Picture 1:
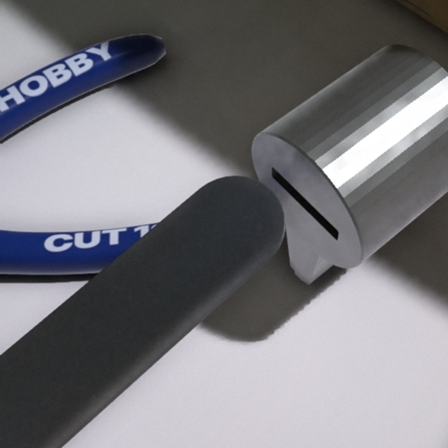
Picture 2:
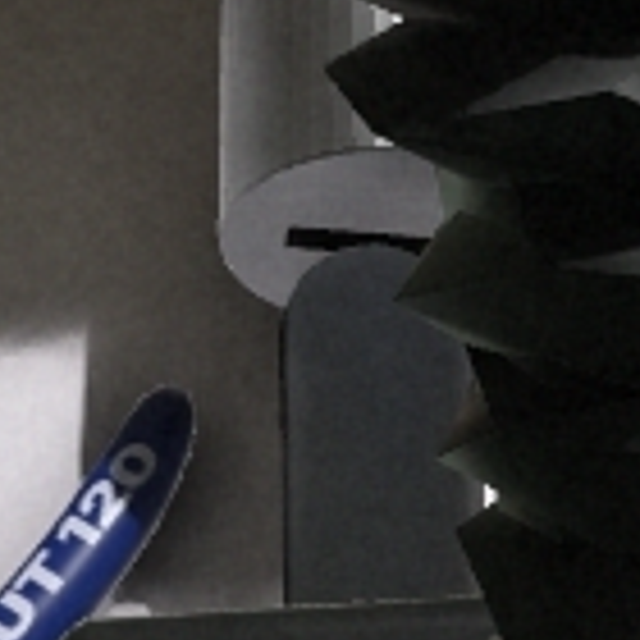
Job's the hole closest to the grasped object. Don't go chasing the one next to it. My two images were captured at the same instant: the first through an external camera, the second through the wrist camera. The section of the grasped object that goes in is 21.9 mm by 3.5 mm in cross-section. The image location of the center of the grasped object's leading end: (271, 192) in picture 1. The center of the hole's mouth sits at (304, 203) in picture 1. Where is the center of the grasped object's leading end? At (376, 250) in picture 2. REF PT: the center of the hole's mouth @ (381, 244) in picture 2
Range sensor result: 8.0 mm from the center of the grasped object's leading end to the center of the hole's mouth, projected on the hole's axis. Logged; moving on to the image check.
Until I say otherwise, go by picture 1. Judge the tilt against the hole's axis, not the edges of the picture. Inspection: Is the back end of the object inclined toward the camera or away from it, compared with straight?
The back end is inclined 7° away from the camera.
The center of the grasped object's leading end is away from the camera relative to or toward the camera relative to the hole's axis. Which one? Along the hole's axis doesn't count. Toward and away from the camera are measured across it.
toward
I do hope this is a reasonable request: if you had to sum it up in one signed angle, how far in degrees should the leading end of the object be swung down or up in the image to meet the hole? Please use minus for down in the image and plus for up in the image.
-4°
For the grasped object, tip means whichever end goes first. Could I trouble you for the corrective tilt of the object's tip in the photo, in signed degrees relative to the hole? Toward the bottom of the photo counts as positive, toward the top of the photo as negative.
+4°
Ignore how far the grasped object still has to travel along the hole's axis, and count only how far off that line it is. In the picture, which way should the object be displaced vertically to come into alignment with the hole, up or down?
Down
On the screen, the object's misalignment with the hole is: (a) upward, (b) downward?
(a) upward
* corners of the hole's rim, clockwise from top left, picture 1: (271, 166), (339, 231), (337, 241), (271, 176)
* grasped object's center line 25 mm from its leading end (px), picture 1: (183, 267)
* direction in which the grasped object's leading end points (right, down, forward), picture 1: [0.70, -0.65, 0.31]
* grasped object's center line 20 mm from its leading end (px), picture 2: (381, 413)
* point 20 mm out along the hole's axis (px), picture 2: (385, 388)
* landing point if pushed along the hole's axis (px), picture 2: (374, 192)
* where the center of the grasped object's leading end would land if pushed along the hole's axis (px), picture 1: (298, 172)
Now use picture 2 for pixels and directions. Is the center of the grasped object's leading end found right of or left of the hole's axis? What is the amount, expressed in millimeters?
1 mm left
